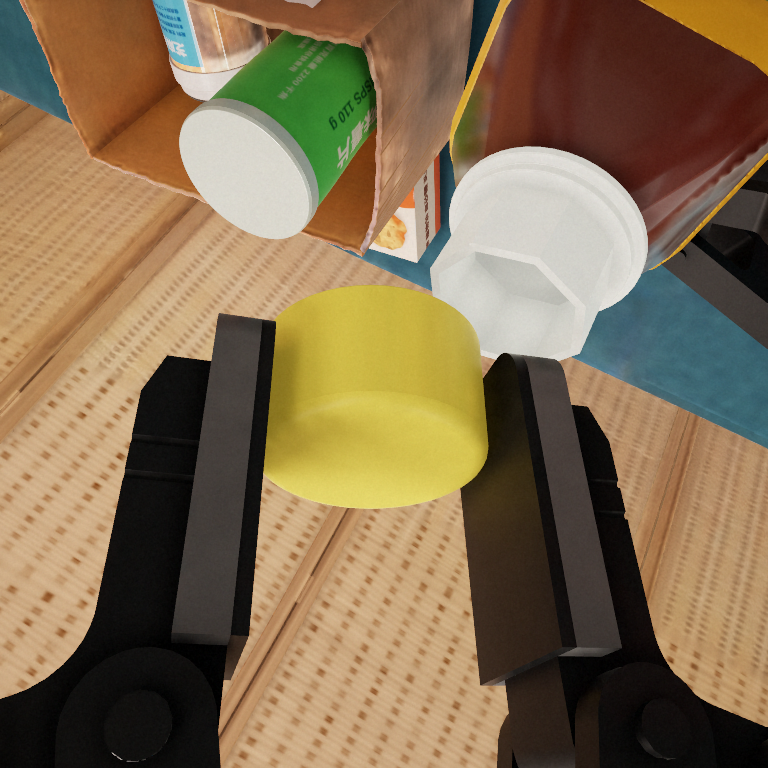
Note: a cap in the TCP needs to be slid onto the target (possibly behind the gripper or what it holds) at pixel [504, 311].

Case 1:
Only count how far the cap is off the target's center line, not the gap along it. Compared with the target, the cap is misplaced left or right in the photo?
Left
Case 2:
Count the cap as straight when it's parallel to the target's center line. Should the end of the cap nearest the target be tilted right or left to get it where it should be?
right
